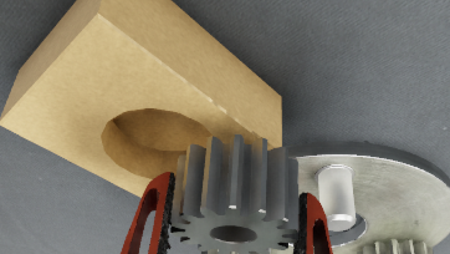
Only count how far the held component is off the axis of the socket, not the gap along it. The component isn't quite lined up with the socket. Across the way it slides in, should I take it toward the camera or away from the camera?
away
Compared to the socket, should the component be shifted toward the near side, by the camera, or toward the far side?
Toward the far side, 3.0 mm.
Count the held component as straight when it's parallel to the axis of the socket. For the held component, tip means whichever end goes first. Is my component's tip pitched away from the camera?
No.
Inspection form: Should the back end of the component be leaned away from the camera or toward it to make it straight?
The back end should be leaned 4° toward the camera.
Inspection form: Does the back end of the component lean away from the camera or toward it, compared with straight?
The back end leans 4° away from the camera.
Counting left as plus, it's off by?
-28.3 mm
